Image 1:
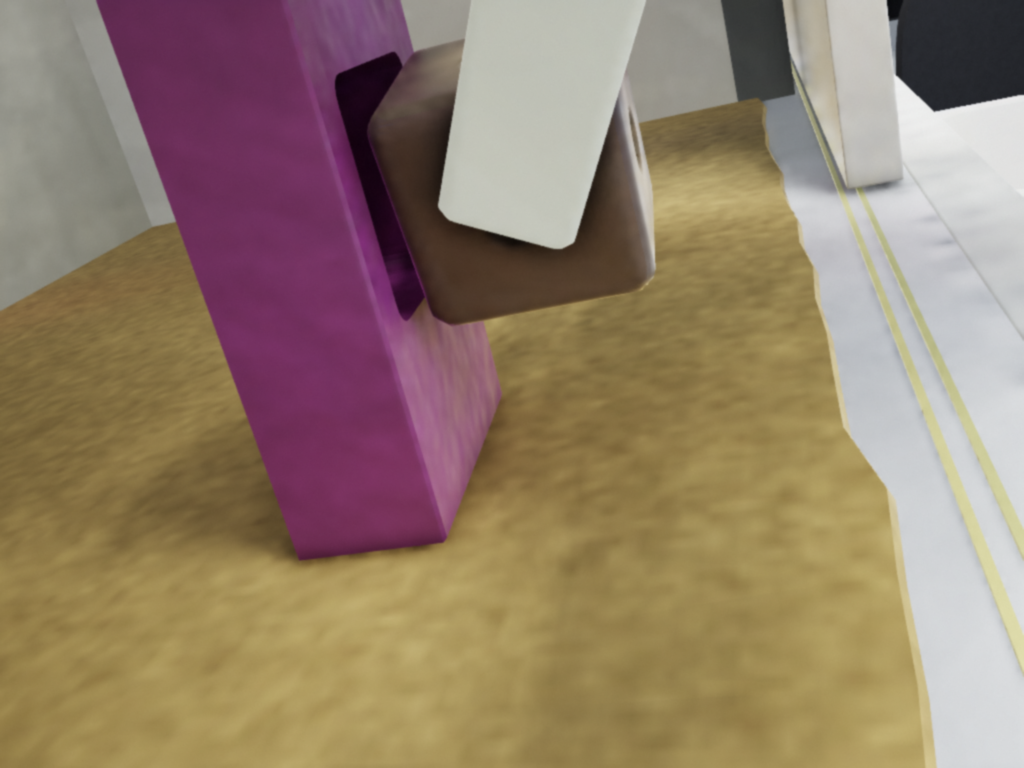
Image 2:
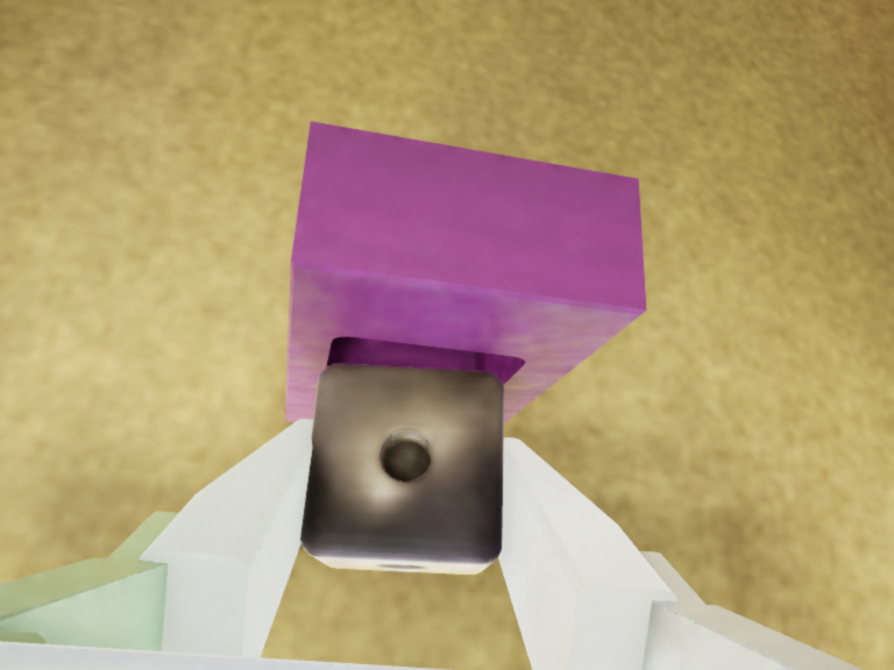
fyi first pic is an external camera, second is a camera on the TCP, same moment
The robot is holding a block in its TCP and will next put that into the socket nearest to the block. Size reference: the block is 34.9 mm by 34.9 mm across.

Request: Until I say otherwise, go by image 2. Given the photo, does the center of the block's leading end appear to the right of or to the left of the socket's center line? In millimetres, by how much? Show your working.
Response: Leading end at (413, 390), socket at (416, 376)
Gap along the axis ≈ 2.5 mm
Pushed straight in, it lands at (414, 378)
Its miss has a component of 2.2 px to the left
Scale that way ≈ 4.83 px/mm
Offset = 2.2 / 4.83 = 0.5 mm
Answer: 0.5 mm left

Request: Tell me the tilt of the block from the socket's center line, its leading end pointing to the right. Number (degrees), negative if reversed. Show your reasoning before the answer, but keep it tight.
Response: Leading end at (413, 390)
30 mm back along its center line: (403, 539)
If it were straight, that would be at (403, 540)
The difference has a component of 0.5 px to the right
At about 5.22 px/mm, that's 0.5 / 5.22 = 0.1 mm
Its rear end leans asin(0.1 / 30) = 0° that way
Answer: 0

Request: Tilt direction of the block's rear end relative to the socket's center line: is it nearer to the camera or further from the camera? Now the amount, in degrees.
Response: 1 degree nearer

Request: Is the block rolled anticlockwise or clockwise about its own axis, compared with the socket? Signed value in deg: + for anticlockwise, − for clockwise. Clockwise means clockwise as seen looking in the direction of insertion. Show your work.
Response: Across its leading end, its midline runs from (331, 386) to (494, 394)
Matched to the socket, that would run from (331, 381) to (491, 398)
So it's rolled about 11° anticlockwise
Answer: 11

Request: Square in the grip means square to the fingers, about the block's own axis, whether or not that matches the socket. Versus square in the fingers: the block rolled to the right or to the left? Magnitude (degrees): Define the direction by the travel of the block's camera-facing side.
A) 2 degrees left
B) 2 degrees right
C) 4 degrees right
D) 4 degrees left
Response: D

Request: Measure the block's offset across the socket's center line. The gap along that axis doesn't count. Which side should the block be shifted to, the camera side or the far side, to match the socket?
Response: The camera side, 1.9 mm.

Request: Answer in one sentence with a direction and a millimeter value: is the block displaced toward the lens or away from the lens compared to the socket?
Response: It is displaced 1.9 mm away from the lens.
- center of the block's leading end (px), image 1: (418, 188)
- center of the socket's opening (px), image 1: (400, 180)
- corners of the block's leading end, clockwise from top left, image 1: (404, 53), (463, 236), (433, 333), (357, 125)
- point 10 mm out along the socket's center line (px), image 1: (460, 167)
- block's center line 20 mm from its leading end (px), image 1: (540, 161)
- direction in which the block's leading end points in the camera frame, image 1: [-0.96, 0.17, 0.23]
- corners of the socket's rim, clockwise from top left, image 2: (332, 334), (530, 358), (479, 408), (321, 391)
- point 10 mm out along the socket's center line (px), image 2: (413, 423)
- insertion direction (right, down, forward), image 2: [0.05, -0.93, 0.36]
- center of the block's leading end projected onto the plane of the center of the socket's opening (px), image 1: (403, 192)
